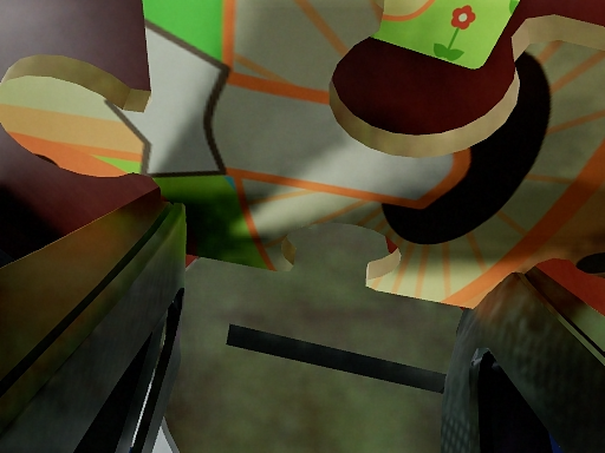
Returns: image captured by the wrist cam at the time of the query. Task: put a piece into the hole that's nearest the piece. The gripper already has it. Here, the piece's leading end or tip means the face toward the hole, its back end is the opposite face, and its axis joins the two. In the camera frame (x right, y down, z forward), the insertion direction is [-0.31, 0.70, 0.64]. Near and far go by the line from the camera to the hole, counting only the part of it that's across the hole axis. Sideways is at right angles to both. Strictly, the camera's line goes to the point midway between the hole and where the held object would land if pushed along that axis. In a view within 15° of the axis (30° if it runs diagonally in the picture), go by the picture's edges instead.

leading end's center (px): [327, 272]
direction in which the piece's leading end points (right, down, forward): [-0.17, 0.49, 0.85]
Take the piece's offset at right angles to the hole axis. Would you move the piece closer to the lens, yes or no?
No
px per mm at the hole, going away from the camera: 4.5
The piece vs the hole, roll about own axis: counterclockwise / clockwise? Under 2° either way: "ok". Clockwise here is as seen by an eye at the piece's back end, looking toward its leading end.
ok
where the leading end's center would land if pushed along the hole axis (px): [269, 381]
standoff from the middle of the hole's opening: 27.1 mm
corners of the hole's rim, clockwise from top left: [229, 323], [454, 376], [458, 397], [226, 344]
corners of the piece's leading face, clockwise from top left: [171, 233], [478, 292], [479, 309], [166, 250]
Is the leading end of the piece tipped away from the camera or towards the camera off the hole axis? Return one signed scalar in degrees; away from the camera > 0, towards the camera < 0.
19
